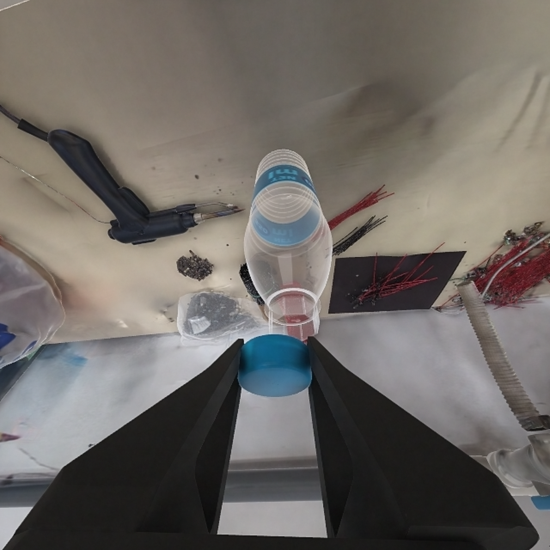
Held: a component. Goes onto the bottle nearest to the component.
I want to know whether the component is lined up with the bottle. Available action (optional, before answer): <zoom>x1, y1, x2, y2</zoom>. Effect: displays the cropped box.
<zoom>180, 240, 360, 420</zoom>
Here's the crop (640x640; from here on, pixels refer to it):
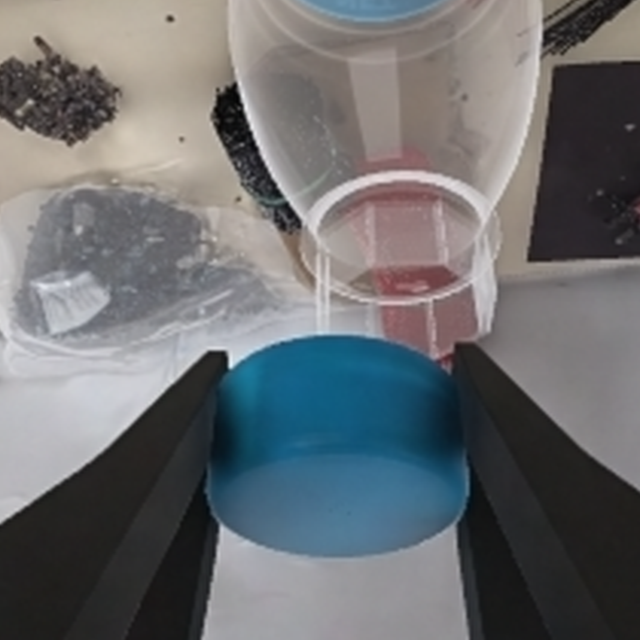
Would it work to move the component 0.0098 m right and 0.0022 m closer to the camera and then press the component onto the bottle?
Yes. It's already straight, so go ahead.
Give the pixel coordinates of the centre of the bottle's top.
[404, 314]
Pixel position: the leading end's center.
[337, 402]
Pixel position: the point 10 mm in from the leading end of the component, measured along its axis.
[337, 476]
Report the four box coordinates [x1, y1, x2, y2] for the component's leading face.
[216, 332, 459, 459]
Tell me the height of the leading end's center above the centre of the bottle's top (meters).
0.0121
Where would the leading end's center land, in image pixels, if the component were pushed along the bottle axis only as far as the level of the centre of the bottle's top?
[337, 324]
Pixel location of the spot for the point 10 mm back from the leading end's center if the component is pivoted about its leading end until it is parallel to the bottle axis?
[337, 477]
